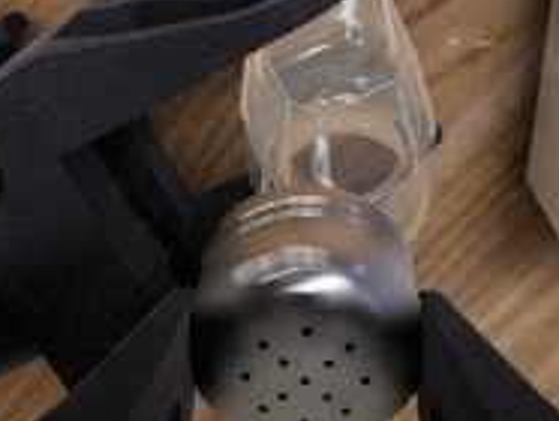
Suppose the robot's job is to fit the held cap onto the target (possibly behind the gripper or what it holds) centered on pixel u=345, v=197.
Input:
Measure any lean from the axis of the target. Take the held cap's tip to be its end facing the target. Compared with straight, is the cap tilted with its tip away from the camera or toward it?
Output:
It's tilted with its tip toward the camera.

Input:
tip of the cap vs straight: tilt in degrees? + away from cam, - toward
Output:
-6°

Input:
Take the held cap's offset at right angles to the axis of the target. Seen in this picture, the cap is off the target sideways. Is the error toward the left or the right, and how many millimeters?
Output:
Toward the left, 7 mm

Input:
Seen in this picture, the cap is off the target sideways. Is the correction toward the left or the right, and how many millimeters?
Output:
Toward the right, 7 mm

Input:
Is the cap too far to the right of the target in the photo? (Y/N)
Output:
N

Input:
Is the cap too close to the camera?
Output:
No.
